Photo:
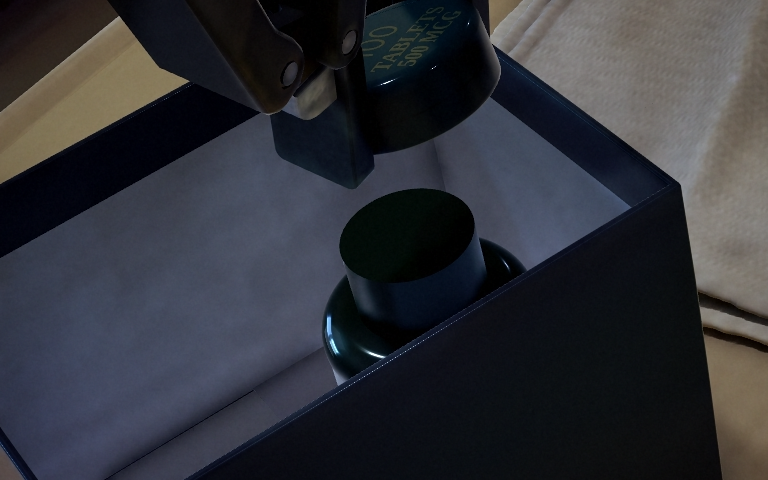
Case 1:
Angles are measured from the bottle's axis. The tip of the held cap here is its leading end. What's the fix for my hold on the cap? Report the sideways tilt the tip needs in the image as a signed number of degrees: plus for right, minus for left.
-9.5°
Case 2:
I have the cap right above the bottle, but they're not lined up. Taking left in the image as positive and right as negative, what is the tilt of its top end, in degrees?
9.5°
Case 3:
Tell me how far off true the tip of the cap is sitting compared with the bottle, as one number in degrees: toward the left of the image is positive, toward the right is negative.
-9.5°
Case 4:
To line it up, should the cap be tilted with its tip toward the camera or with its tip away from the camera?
Tilt it 11.4° with its tip away from the camera.
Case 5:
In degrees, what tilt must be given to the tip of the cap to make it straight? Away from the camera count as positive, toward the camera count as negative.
+11.4°
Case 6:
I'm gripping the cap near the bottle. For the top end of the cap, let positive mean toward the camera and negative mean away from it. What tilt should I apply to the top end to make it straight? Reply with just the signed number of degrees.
11.4
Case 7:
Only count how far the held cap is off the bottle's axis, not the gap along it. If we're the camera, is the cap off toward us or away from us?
away from us
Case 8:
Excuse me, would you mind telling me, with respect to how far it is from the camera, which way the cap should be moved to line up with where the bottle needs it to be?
Nearer the camera
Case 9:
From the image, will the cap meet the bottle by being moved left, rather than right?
Yes
